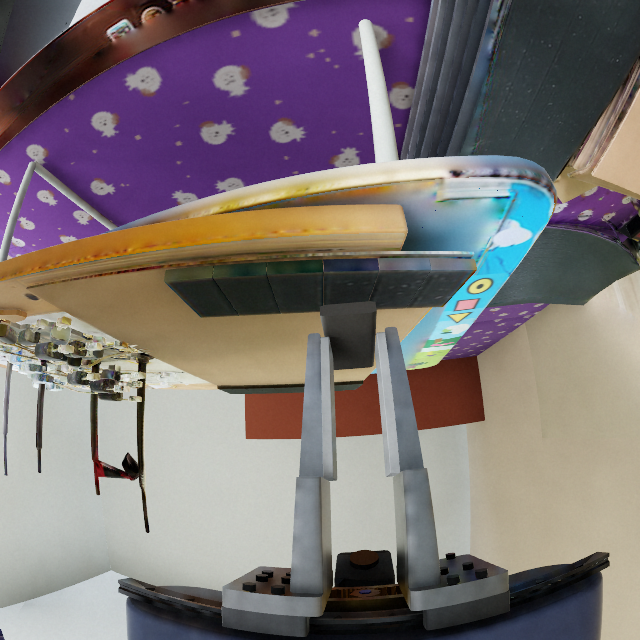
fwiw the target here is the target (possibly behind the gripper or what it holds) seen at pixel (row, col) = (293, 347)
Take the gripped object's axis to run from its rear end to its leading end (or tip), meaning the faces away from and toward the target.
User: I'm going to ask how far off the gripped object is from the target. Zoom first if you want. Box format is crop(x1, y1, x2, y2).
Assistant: crop(260, 220, 420, 380)
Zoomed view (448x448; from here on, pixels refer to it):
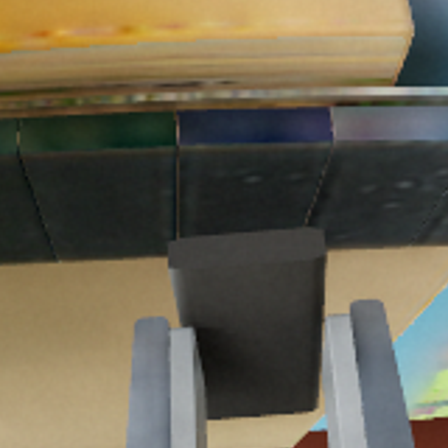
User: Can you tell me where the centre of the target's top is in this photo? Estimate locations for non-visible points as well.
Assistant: (244, 206)
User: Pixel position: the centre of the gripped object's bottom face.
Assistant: (252, 322)
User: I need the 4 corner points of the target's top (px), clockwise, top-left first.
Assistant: (176, 144), (336, 138), (295, 253), (175, 258)
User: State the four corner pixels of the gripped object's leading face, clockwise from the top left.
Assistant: (167, 238), (322, 225), (315, 385), (199, 394)
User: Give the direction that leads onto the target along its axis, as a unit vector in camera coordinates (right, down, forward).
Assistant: [-0.05, -0.95, 0.32]
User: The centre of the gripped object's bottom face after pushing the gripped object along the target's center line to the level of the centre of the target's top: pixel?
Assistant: (242, 206)
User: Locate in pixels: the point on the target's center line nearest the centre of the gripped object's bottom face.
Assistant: (254, 322)
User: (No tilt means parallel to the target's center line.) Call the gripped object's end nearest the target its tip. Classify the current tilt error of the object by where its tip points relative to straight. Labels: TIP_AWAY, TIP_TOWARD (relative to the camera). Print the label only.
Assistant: TIP_AWAY
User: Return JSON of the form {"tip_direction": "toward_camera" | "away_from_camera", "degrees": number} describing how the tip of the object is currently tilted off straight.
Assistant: {"tip_direction": "away_from_camera", "degrees": 15}
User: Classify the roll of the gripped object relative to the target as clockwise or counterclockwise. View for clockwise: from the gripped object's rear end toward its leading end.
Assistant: Counterclockwise
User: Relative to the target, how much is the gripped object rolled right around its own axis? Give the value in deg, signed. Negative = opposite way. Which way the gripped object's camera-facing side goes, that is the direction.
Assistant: -6
